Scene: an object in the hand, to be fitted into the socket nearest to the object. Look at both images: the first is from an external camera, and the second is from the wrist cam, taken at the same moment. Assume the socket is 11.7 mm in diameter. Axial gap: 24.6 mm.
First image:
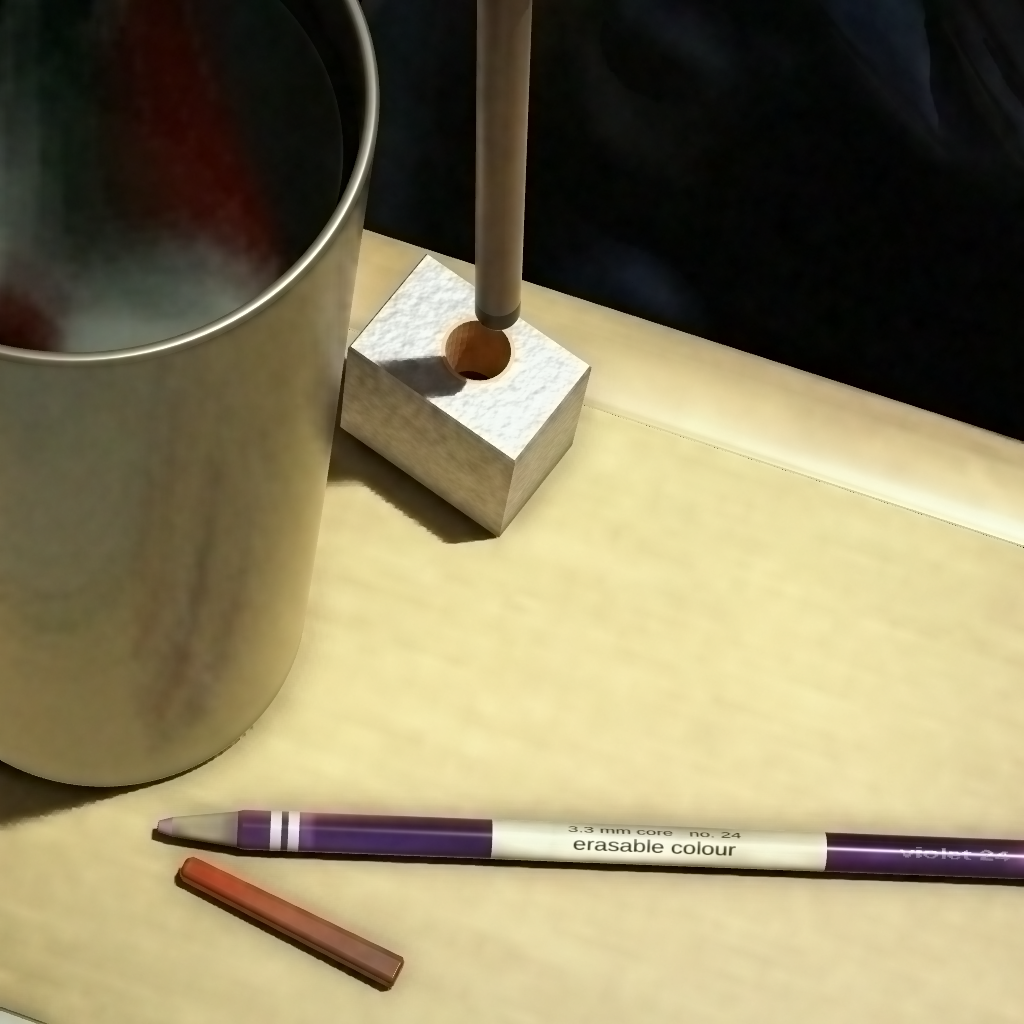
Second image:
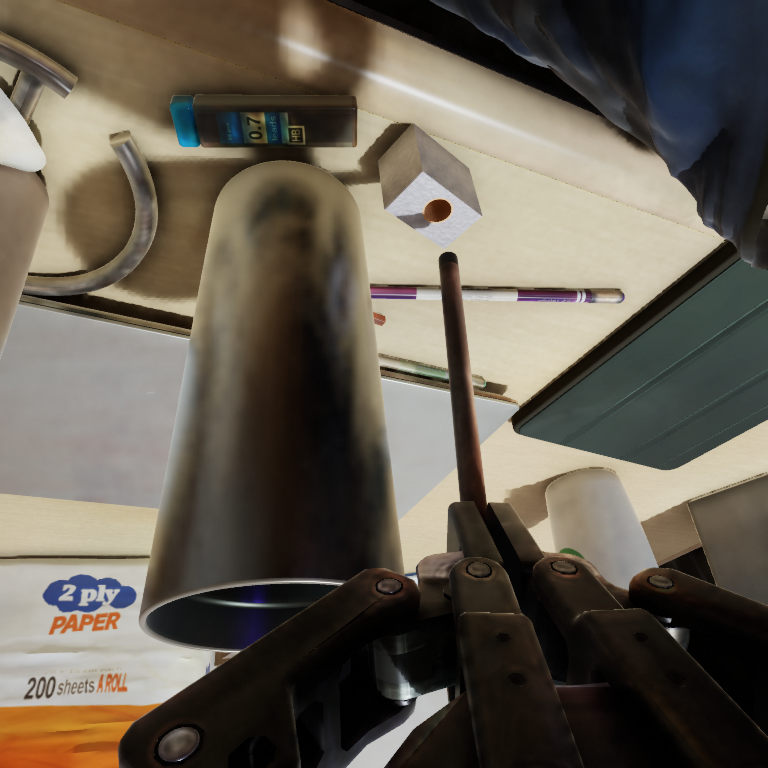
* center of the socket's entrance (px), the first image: [478, 350]
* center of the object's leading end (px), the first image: [497, 311]
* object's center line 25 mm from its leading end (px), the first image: [499, 248]
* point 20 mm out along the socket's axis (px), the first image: [486, 301]
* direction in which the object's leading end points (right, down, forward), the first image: [-0.01, 0.36, 0.93]
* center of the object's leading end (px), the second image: [447, 257]
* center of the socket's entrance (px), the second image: [437, 210]
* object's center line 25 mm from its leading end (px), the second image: [452, 302]
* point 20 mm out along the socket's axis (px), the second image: [444, 242]
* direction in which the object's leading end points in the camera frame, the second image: [-0.01, -0.81, 0.58]
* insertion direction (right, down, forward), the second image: [-0.08, -0.81, 0.59]
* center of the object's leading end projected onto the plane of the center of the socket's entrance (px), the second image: [439, 218]
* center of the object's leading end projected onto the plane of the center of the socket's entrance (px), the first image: [486, 371]
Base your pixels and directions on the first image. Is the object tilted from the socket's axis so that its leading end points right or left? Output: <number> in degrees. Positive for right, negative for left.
4
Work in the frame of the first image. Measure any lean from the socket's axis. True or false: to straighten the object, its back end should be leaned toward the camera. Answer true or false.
false
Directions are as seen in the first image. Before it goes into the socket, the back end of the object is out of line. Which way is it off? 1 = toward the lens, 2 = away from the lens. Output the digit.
1
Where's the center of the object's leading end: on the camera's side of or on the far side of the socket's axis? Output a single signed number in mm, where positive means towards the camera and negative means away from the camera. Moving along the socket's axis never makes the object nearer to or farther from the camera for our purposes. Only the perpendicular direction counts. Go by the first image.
3.8
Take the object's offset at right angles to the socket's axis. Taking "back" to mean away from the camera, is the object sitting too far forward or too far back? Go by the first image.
too far forward
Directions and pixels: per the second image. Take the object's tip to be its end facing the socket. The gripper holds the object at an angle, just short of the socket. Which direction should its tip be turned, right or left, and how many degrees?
Left, 4 degrees
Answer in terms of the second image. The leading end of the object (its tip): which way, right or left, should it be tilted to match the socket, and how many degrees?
Left, 4°
